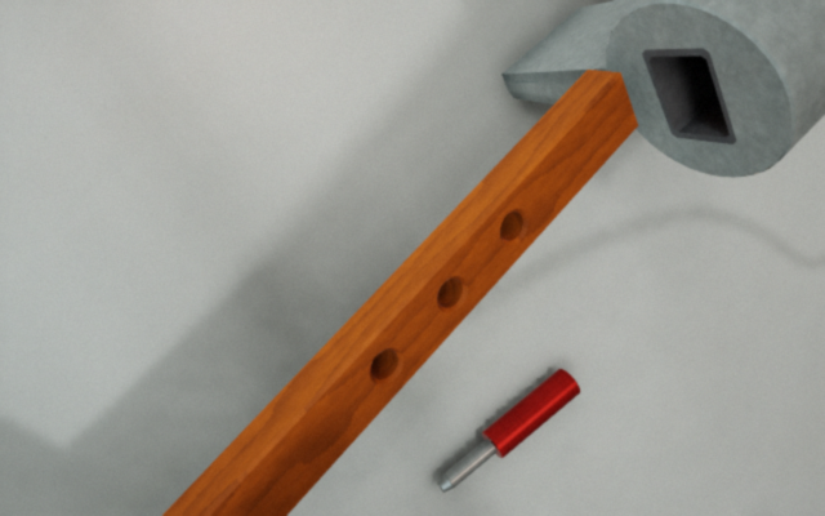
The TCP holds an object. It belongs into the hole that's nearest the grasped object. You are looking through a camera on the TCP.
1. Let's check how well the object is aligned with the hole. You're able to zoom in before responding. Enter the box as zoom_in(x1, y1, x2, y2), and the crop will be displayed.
zoom_in(370, 0, 770, 400)
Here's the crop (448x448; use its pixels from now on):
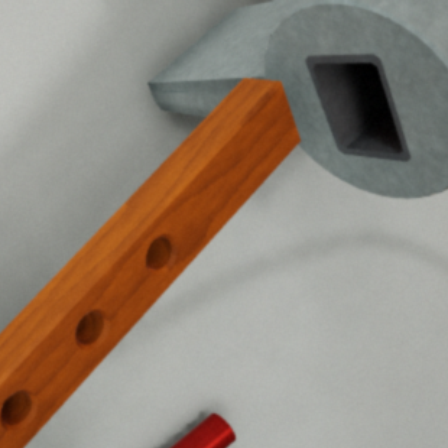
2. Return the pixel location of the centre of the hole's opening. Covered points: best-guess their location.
(357, 108)
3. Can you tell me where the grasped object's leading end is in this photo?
(273, 108)
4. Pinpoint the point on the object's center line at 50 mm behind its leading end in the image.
(117, 276)
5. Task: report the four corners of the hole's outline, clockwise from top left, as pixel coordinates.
(311, 63), (375, 62), (404, 154), (341, 147)
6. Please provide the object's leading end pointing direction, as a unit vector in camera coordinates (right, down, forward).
[0.68, -0.71, 0.21]
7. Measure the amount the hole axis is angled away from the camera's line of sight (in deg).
52 degrees
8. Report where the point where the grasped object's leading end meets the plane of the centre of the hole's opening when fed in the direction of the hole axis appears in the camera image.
(300, 84)
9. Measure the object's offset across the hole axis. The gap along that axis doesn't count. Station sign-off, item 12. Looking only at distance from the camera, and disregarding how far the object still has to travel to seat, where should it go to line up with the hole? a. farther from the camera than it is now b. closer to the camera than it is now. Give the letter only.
b
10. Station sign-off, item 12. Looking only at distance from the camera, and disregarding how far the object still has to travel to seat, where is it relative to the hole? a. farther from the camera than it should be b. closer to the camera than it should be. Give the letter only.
a
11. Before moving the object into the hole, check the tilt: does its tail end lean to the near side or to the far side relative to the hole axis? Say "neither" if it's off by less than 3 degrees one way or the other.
neither
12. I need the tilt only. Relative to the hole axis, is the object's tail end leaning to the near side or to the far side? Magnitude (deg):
near side, 1 degree
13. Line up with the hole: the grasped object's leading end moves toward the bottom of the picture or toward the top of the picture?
down
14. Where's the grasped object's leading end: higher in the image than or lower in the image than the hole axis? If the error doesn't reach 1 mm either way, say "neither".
higher
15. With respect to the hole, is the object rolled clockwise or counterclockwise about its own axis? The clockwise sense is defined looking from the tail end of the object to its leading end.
clockwise
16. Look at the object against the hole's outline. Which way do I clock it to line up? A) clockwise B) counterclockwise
B
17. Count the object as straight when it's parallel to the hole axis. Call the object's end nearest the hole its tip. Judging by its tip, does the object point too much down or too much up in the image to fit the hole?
up
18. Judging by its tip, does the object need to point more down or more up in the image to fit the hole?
down
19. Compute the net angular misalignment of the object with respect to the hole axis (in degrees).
4 degrees
